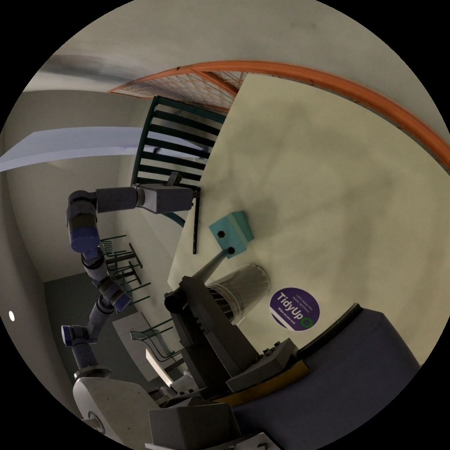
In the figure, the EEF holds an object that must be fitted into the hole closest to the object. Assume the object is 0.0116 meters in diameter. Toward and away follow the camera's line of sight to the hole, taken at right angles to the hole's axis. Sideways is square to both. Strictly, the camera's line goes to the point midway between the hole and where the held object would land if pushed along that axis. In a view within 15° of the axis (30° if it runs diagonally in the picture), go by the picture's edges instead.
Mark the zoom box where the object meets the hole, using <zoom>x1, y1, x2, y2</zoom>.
<zoom>190, 200, 290, 300</zoom>
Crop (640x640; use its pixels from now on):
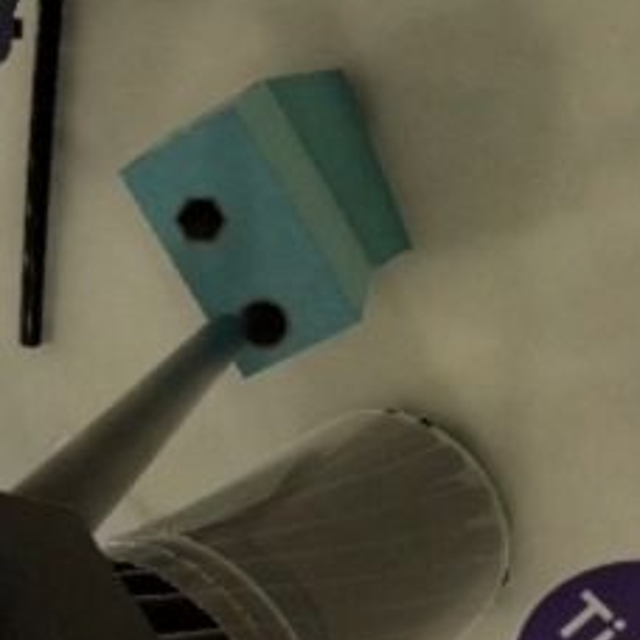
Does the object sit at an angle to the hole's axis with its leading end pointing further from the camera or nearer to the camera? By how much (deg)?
Further, 13 degrees
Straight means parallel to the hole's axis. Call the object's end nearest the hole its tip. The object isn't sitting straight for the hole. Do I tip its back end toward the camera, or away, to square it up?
Away
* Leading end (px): (225, 334)
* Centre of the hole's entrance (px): (263, 324)
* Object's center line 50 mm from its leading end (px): (192, 369)
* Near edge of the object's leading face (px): (235, 315)
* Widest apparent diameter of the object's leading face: 44 px
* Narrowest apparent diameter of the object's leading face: 42 px
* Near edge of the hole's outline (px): (273, 303)
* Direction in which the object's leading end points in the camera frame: [0.15, 0.01, 0.99]
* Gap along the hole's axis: 19.4 mm
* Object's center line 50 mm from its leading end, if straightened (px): (182, 416)
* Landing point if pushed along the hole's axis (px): (239, 309)
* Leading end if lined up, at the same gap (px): (251, 350)
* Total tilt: 13 degrees
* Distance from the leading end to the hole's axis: 7.9 mm
